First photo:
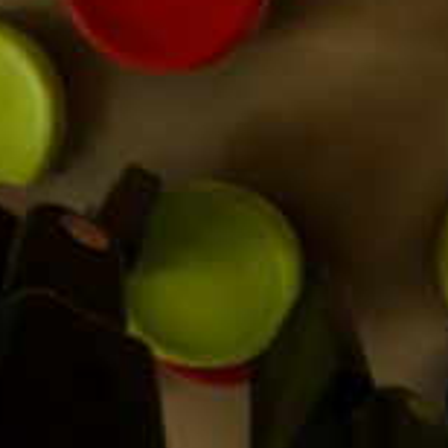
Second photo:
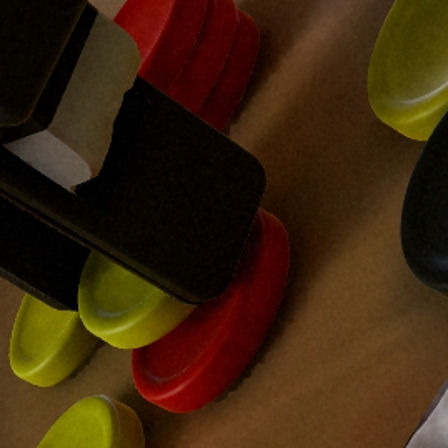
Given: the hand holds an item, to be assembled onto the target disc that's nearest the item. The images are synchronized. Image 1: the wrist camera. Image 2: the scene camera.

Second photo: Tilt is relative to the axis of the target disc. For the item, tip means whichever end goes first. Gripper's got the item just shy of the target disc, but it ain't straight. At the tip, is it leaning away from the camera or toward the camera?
Away

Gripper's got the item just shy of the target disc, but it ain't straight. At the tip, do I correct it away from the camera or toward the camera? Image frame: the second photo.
Toward

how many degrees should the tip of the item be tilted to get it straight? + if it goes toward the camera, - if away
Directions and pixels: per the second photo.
+5°

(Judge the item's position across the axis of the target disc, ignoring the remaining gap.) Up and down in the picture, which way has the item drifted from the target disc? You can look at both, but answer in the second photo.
Up

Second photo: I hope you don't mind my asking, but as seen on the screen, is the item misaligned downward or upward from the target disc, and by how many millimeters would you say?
Upward, 4.1 mm

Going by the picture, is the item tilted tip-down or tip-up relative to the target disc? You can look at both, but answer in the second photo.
tip-down

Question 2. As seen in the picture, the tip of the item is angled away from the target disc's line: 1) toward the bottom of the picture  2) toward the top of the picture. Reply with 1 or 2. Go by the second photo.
1

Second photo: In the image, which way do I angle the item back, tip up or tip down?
Tip up

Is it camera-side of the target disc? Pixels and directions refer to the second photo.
No.

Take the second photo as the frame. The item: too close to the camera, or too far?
Too far
